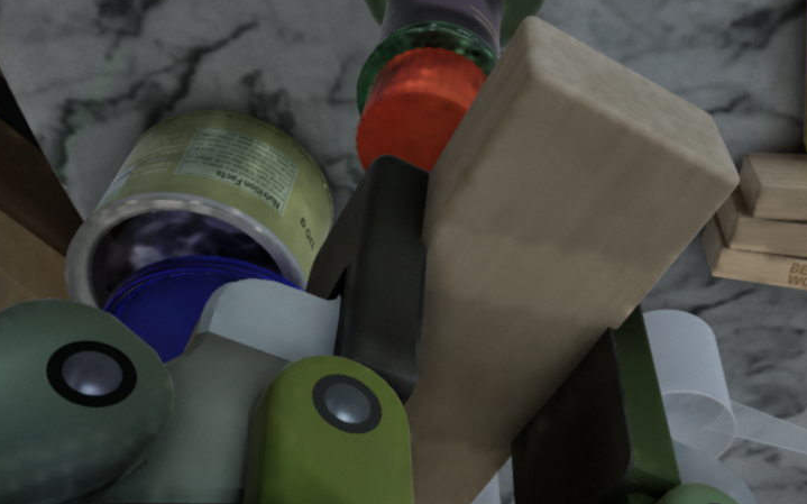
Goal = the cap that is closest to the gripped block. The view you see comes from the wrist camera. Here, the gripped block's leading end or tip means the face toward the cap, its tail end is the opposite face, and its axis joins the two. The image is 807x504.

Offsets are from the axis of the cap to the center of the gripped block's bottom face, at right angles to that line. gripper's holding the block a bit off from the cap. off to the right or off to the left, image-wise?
to the right
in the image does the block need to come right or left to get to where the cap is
left
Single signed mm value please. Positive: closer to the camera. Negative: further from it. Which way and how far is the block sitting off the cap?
3.4
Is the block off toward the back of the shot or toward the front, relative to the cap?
Toward the front
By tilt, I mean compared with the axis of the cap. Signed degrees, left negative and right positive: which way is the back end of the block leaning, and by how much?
+2°
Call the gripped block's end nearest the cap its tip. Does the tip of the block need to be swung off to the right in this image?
Yes.
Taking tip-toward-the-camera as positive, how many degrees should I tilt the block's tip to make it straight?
2 degrees
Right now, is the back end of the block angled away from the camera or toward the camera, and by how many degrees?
Toward the camera, 2 degrees
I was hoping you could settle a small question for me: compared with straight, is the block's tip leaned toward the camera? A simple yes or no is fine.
No
